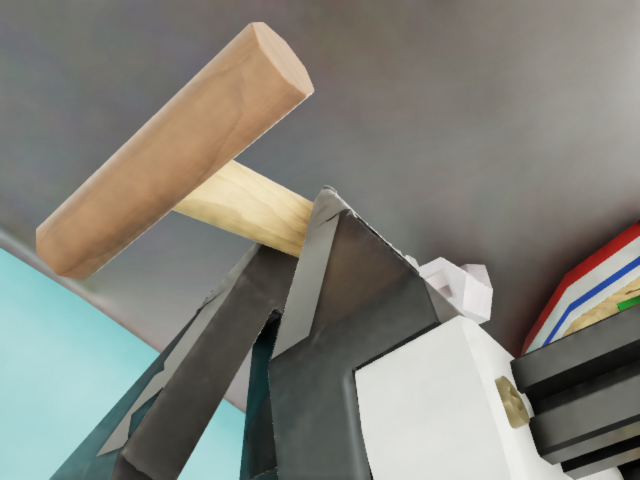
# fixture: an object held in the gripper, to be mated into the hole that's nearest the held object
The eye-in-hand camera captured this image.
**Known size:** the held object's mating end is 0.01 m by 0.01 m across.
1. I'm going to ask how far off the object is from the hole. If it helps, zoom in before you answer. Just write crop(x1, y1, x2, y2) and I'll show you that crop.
crop(390, 230, 510, 350)
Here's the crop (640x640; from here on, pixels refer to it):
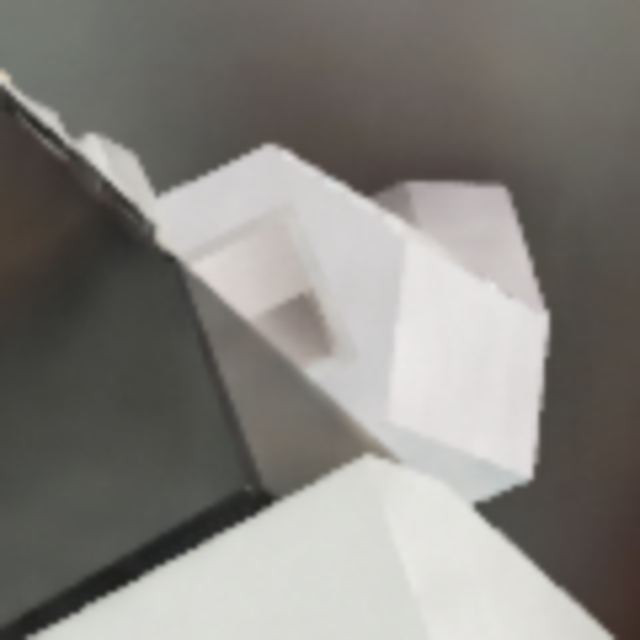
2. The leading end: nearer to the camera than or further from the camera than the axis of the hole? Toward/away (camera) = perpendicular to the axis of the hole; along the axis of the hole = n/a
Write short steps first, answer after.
Leading end at (124, 264), hole at (247, 315)
Gap along the axis ≈ 32.9 mm
Pushed straight in, it lands at (293, 338)
Its miss has a component of 52.1 px nearer to the camera
Scale that way ≈ 12.59 px/mm
Offset = 52.1 / 12.59 = 4.1 mm
=> Nearer
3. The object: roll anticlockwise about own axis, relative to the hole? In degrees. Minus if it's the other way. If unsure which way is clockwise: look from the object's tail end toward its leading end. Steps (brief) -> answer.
Across its leading end, its midline runs from (71, 295) to (178, 233)
Matched to the hole, that would run from (70, 292) to (180, 236)
So it's rolled about 3° anticlockwise
=> 3
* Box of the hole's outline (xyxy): [157, 219, 340, 411]
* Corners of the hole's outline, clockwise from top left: (157, 281), (284, 219), (340, 351), (209, 411)
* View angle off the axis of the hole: 22°
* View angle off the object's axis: 29°
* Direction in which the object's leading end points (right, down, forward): [0.58, 0.26, 0.77]
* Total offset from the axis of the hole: 4.1 mm
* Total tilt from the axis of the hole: 4°
